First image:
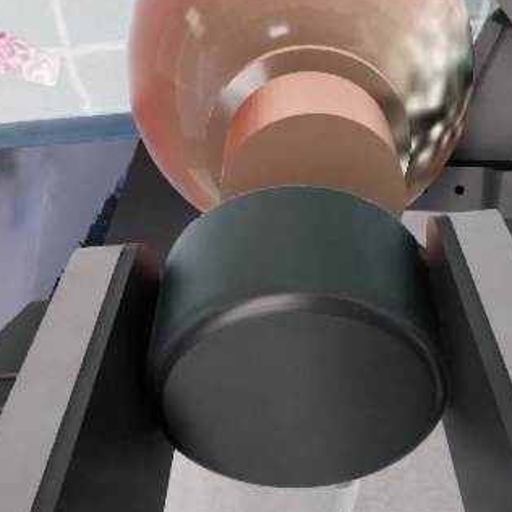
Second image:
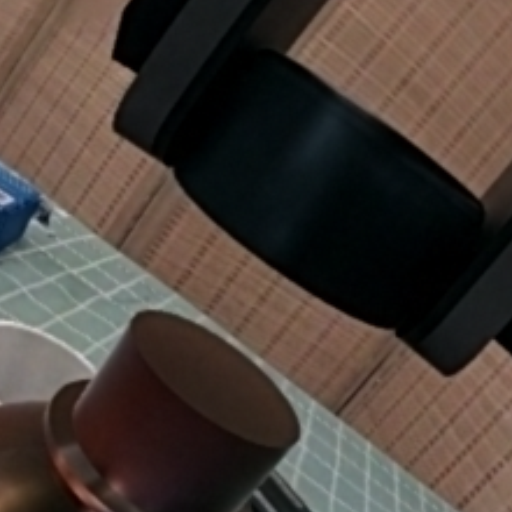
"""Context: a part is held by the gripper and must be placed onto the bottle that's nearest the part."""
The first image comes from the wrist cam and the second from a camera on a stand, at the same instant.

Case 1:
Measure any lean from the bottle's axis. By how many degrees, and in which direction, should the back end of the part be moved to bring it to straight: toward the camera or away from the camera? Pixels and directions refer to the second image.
3.2°, away from the camera
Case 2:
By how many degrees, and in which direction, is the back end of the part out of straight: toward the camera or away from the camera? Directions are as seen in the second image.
3.2°, toward the camera
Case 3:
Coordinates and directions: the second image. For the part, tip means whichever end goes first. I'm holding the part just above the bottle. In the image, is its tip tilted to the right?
Yes
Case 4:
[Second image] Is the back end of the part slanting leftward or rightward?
It slants leftward.
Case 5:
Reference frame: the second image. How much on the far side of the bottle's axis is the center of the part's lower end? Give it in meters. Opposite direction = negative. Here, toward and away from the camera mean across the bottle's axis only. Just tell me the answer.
-0.002
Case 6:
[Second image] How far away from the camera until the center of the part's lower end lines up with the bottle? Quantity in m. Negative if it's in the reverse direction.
0.002
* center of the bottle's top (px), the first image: [313, 201]
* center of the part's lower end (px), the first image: [297, 297]
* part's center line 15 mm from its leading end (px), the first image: [299, 398]
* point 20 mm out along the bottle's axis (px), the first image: [322, 294]
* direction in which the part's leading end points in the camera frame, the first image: [-0.04, -0.67, 0.74]
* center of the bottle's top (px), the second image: [219, 374]
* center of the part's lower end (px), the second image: [289, 241]
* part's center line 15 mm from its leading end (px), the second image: [372, 134]
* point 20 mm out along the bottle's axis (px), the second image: [322, 243]
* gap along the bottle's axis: 0.018 m
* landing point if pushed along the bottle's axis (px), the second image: [196, 363]
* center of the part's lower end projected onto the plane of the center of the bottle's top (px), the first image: [293, 214]
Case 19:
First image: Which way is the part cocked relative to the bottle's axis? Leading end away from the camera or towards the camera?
towards
